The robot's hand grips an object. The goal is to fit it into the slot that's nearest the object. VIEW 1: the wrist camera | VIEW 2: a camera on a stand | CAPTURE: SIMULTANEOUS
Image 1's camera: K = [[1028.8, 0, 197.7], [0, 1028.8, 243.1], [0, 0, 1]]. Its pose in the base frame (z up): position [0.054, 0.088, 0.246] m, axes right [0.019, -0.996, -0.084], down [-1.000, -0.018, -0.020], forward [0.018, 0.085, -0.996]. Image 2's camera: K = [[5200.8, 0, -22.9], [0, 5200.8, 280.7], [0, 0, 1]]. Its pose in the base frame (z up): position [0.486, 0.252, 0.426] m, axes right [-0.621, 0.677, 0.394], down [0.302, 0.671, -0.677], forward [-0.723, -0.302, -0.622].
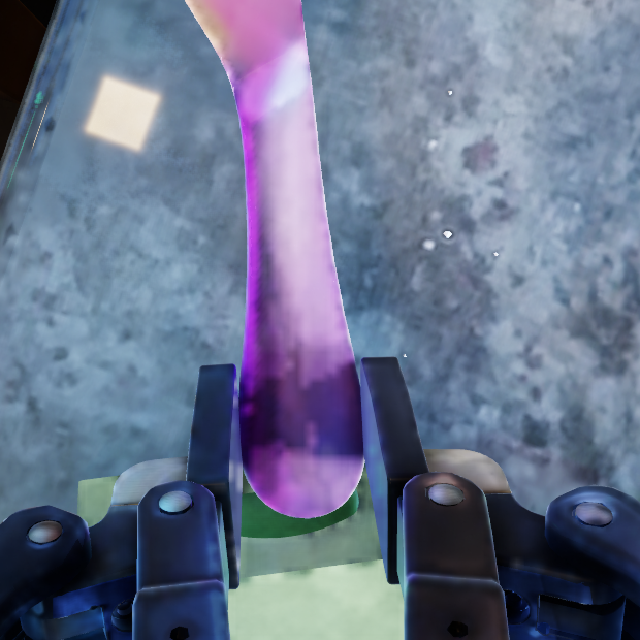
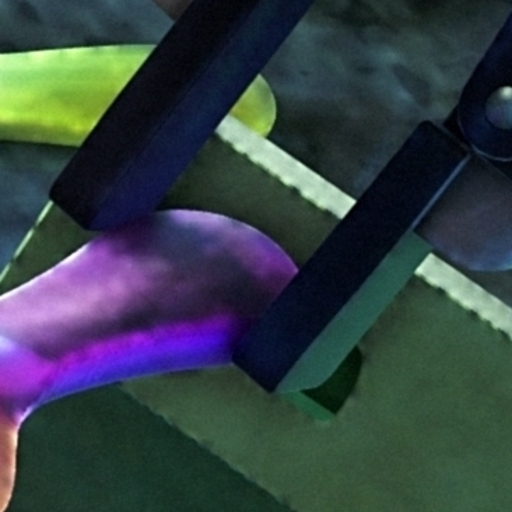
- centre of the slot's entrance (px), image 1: (287, 511)
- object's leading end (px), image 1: (310, 510)
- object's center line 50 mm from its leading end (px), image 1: (288, 263)
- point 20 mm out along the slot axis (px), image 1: (279, 434)
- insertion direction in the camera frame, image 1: [0.11, 0.86, 0.49]
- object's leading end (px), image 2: (249, 259)
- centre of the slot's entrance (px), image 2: (260, 316)
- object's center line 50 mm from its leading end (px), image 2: (93, 323)
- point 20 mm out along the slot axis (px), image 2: (224, 311)
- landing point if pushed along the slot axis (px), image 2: (258, 260)
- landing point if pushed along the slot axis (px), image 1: (312, 529)
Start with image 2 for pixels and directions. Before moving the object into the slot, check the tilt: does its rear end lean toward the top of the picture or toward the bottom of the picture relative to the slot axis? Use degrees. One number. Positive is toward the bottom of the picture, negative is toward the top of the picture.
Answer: 10.5
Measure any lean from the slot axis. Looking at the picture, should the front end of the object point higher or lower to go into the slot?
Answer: lower
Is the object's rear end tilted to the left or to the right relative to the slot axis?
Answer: left
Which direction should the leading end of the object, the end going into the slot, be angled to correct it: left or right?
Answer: left
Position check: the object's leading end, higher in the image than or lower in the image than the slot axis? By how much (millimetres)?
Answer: higher, 7 mm
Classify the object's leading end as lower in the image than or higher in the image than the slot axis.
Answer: higher
